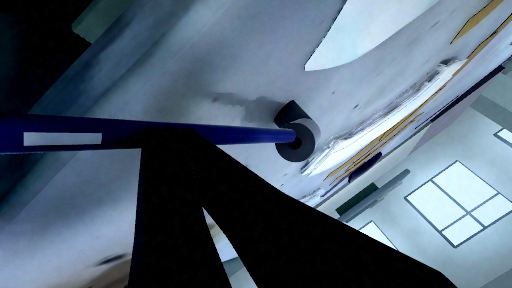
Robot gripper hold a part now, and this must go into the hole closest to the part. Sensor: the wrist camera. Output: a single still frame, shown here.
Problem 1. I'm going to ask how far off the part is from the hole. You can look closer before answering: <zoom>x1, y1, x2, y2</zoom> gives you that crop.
<zoom>240, 70, 340, 170</zoom>
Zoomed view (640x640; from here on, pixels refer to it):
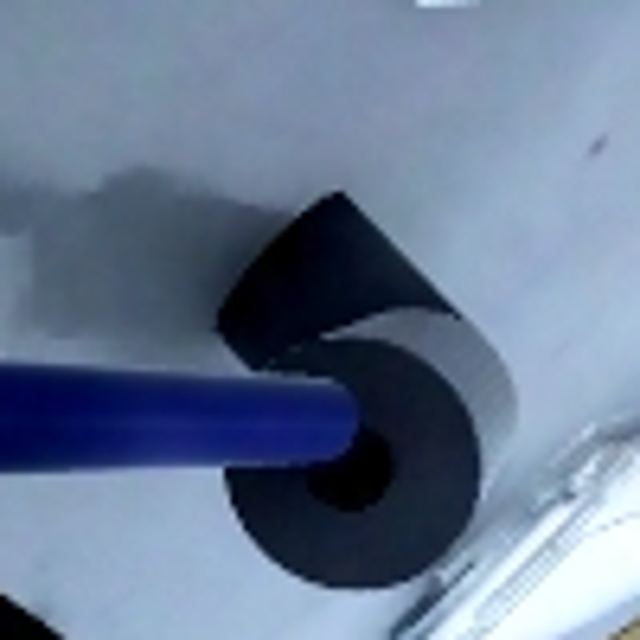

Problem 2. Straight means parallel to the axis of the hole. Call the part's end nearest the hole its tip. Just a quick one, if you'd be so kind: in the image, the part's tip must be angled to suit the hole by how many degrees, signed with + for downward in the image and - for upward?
-6.9°

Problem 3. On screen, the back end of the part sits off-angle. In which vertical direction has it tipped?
Up

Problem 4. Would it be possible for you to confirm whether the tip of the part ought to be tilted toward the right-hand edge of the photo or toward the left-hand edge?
It ought to be tilted toward the left-hand edge.

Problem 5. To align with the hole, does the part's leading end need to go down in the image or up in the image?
Down

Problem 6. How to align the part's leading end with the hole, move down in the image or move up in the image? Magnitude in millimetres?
Down, 5.1 mm
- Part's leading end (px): [331, 420]
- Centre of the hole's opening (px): [348, 467]
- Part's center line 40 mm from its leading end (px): [48, 418]
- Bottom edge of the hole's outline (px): [346, 510]
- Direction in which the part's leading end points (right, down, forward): [0.62, -0.03, 0.79]
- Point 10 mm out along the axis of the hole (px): [326, 486]

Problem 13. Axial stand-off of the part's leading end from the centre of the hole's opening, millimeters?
Can't tell exactly from nearly end-on: roughly 0 to 11 mm. A side view would help.
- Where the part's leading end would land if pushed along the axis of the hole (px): [341, 413]
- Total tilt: 18.7 degrees
